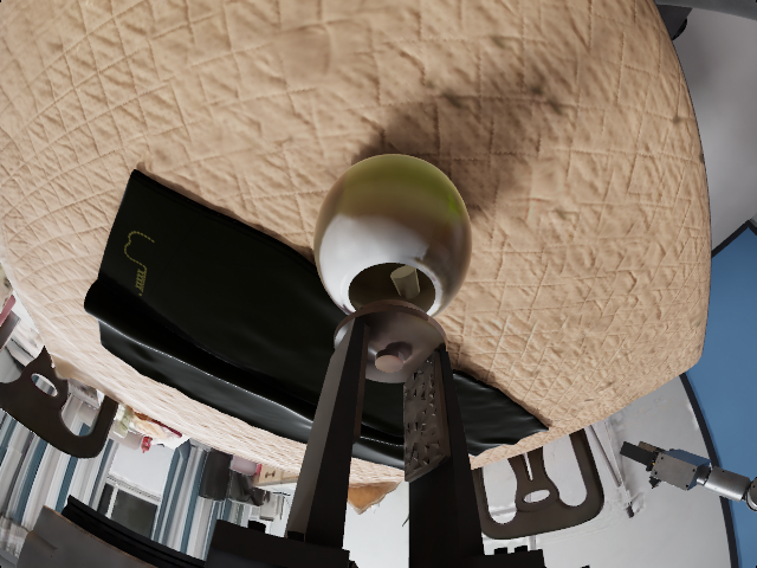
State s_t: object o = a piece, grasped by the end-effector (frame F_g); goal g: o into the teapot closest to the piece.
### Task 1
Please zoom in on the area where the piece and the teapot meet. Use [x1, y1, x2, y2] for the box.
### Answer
[320, 200, 480, 360]
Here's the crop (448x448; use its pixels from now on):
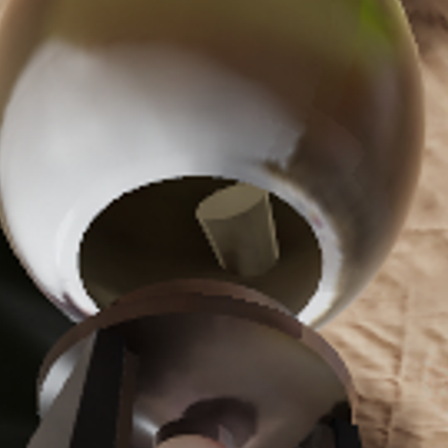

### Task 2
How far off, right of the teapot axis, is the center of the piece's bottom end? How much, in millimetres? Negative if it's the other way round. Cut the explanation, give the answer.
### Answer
0.2
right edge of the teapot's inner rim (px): [323, 273]

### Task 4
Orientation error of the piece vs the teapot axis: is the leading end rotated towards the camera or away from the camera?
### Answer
away

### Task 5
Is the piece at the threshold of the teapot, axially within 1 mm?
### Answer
no
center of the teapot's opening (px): [199, 270]
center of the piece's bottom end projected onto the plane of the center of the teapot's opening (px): [200, 282]
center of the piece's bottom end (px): [198, 367]

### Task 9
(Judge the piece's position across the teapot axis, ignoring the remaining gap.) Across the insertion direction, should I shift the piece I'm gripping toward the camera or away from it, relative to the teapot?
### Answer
I should shift it toward the camera.

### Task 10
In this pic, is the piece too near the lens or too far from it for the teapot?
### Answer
Too far
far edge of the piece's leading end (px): [195, 440]
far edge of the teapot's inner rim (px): [197, 349]
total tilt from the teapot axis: 5°
